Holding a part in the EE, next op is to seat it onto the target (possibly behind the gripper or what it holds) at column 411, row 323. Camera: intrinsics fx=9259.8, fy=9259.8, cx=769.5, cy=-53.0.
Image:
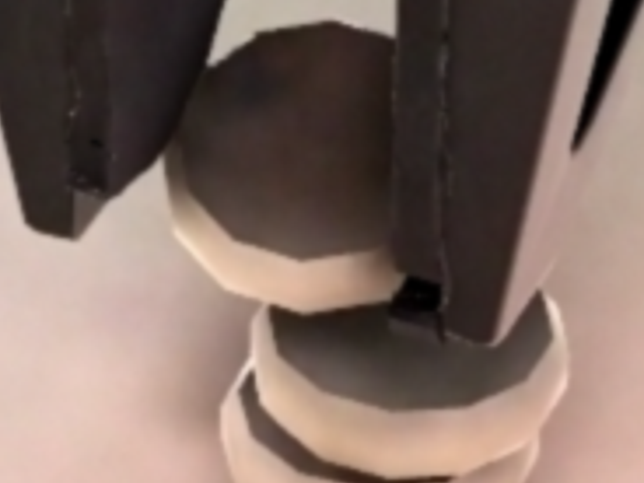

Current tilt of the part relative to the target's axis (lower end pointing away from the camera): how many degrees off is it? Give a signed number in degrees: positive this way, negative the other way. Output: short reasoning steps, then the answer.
If it were straight, the part would be seen about 53° from end-on
It's seen about 31° from end-on
Its top leans 53 - 31 = 22° toward the camera, so its lower end points away from the camera
Answer: 22

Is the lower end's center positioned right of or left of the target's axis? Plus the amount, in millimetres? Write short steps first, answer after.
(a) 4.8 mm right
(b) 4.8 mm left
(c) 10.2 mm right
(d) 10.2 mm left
Lower end at (323, 185), target at (411, 323)
Gap along the axis ≈ 5.4 mm
Pushed straight on, it lands at (320, 268)
Its miss has a component of 93.3 px left
Scale that way ≈ 19.48 px/mm
Offset = 93.3 / 19.48 = 4.8 mm
Answer: b

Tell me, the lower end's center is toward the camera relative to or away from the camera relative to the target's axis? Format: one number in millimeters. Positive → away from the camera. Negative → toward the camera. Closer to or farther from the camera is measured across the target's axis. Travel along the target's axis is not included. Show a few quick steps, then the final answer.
Lower end at (323, 185), target at (411, 323)
Gap along the axis ≈ 5.4 mm
Pushed straight on, it lands at (320, 268)
Its miss has a component of 51.0 px away from the camera
Scale that way ≈ 11.91 px/mm
Offset = 51.0 / 11.91 = 4.3 mm
Answer: 4.3

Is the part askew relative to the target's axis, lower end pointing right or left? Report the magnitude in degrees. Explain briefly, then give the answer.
Lower end at (323, 185)
10 mm back along its center line: (312, 83)
If it were straight, that would be at (329, 27)
The difference has a component of 14.6 px left
At about 19.84 px/mm, that's 14.6 / 19.84 = 0.7 mm
Its top leans asin(0.7 / 10) = 4° that way, so its lower end points right
Answer: Right, 4°

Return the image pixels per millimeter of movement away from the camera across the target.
12.0

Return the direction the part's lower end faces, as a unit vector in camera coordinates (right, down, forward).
[0.02, 0.54, 0.84]
